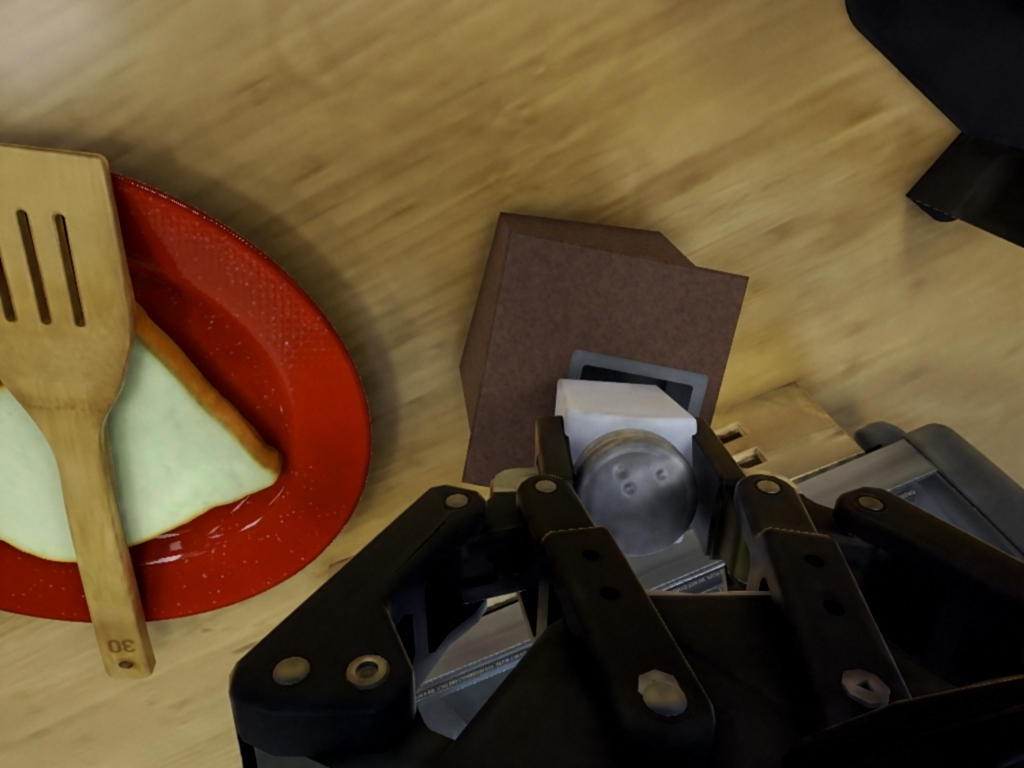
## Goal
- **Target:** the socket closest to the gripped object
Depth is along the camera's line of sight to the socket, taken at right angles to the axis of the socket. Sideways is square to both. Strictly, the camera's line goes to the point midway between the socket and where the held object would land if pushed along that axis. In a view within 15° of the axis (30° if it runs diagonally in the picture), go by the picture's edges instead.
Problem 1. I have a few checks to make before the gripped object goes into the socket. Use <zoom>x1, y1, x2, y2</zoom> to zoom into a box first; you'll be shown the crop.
<zoom>480, 290, 800, 610</zoom>
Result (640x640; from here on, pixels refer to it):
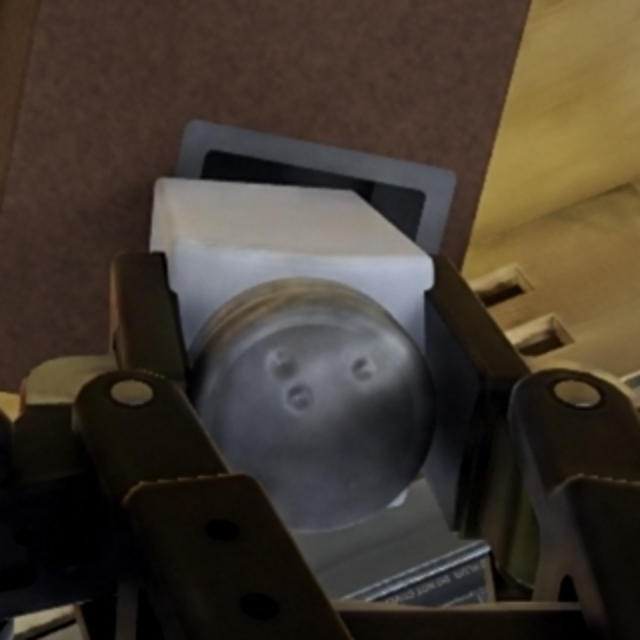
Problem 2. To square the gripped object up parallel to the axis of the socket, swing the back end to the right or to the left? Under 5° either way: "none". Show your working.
Leading end at (246, 282)
50 mm back along its center line: (290, 375)
If it were straight, that would be at (294, 375)
The difference has a component of 3.2 px to the left
At about 7.62 px/mm, that's 3.2 / 7.62 = 0.4 mm
Its back end leans asin(0.4 / 50) = 0° that way
=> none
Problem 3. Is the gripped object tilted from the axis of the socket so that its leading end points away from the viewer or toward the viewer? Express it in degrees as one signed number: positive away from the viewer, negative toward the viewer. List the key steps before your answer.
Leading end at (246, 282)
50 mm back along its center line: (290, 375)
If it were straight, that would be at (294, 375)
The difference has a component of 2.0 px toward the viewer
At about 7.29 px/mm, that's 2.0 / 7.29 = 0.3 mm
Its back end leans asin(0.3 / 50) = 0° that way
=> 0
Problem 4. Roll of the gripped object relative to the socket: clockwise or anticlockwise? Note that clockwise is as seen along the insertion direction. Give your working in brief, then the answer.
Across its leading end, its midline runs from (147, 275) to (345, 289)
Matched to the socket, that would run from (149, 263) to (343, 301)
So it's rolled about 7° anticlockwise
=> Anticlockwise
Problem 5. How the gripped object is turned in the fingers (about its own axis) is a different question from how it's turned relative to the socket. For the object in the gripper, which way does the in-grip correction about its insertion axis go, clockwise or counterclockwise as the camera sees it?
counterclockwise
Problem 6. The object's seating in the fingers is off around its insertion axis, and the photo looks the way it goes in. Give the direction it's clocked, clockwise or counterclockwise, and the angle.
clockwise, 2°
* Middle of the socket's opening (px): (291, 279)
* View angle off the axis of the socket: 17°
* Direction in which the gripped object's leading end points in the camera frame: [0.03, -0.17, 0.98]
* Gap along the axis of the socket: 2.0 mm
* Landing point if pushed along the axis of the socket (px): (244, 279)
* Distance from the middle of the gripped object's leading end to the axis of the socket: 8.0 mm
